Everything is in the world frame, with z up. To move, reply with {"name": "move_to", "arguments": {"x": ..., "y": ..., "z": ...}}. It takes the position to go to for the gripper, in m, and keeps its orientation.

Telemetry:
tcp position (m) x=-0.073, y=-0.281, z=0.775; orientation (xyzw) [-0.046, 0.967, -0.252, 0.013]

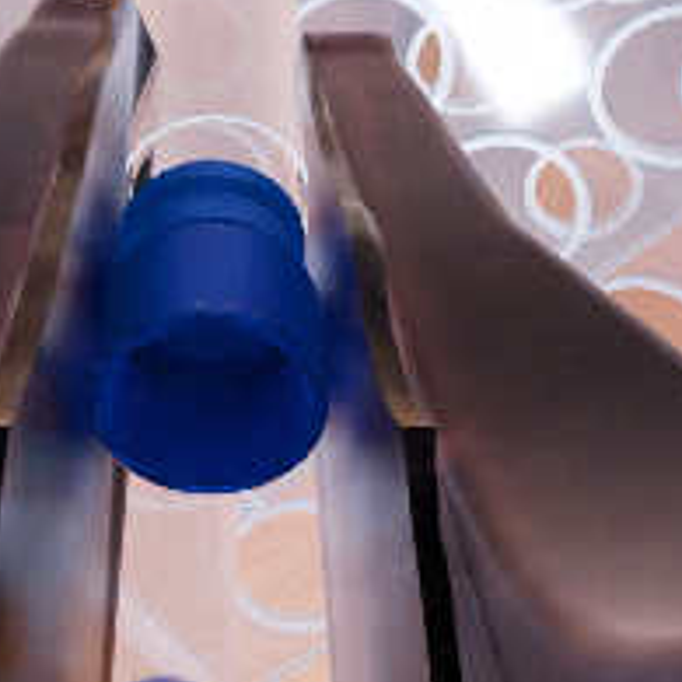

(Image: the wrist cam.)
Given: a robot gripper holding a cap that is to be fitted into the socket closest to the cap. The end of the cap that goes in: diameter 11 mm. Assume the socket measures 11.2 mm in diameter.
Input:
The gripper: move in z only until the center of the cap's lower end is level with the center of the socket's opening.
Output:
{"name": "move_to", "arguments": {"x": -0.073, "y": -0.281, "z": 0.772}}
